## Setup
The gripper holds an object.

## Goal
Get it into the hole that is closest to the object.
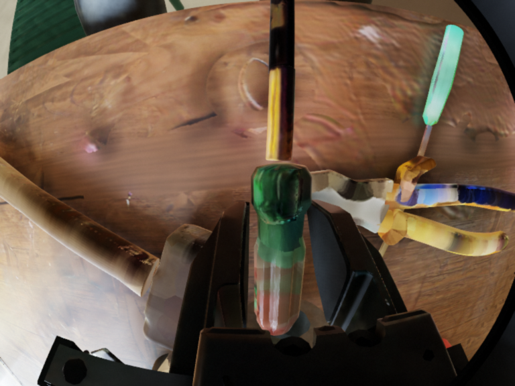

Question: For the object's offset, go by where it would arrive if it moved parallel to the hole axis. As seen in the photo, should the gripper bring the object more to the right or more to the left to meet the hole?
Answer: It should bring it more to the right.
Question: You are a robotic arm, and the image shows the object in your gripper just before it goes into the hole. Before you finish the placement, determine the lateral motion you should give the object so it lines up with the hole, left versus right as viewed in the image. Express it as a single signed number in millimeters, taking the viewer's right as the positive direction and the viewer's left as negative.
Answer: +4.5 mm
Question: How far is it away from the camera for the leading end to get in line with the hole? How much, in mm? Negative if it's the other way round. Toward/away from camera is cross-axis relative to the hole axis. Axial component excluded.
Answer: 5.4
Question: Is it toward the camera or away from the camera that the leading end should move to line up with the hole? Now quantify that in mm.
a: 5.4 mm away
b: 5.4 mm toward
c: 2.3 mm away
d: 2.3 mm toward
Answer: a
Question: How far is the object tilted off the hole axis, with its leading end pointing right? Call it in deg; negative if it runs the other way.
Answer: 3
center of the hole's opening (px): (285, 322)
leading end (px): (275, 326)
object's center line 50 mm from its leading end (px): (280, 241)
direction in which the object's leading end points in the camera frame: [-0.01, 0.97, 0.23]
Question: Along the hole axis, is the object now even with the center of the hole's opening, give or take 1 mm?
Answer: yes
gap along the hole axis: 0.6 mm
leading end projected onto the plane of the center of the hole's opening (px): (275, 327)
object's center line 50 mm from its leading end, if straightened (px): (287, 241)
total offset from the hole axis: 7.0 mm
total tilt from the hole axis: 3 deg
